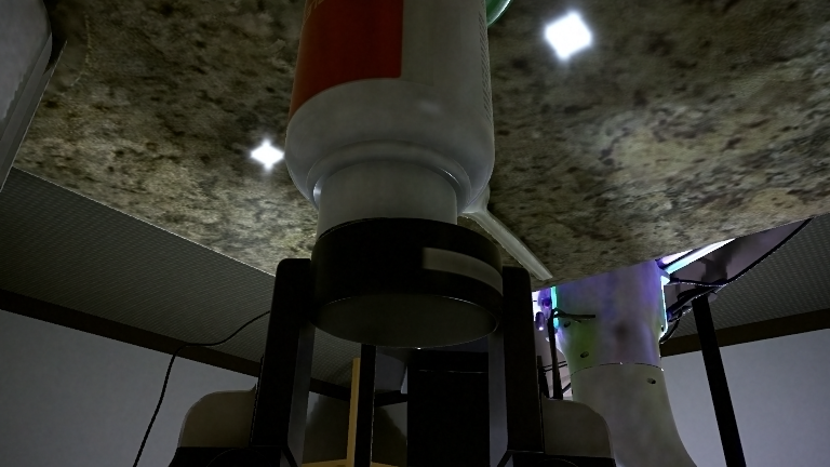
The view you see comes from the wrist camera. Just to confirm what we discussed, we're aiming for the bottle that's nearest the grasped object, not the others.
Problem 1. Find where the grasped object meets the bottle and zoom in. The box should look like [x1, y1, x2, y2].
[220, 100, 560, 440]
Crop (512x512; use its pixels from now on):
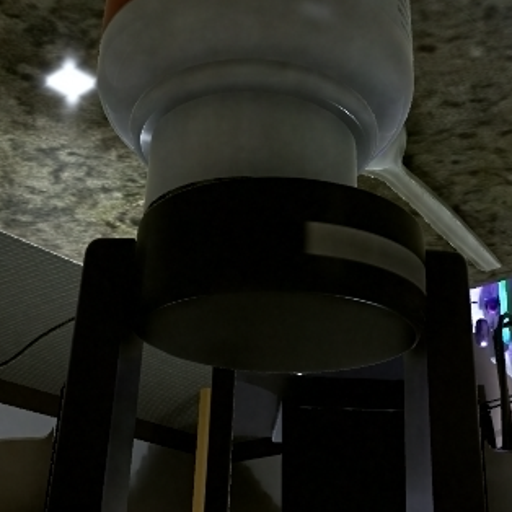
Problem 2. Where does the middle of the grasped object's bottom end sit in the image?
(281, 239)
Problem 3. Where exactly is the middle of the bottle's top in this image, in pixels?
(250, 230)
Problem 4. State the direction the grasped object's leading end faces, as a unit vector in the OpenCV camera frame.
[0.02, -0.90, 0.43]
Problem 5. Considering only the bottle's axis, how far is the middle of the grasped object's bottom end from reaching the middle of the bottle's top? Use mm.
3 mm
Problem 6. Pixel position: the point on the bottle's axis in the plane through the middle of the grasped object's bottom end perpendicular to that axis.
(249, 252)
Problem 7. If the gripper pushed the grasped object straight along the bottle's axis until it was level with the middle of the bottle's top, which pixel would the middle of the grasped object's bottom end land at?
(281, 217)
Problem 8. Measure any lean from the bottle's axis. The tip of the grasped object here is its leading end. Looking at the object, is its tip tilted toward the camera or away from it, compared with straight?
toward
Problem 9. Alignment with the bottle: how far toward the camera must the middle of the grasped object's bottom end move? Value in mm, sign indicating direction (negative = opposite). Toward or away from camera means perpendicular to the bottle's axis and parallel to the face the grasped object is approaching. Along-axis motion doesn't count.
-5
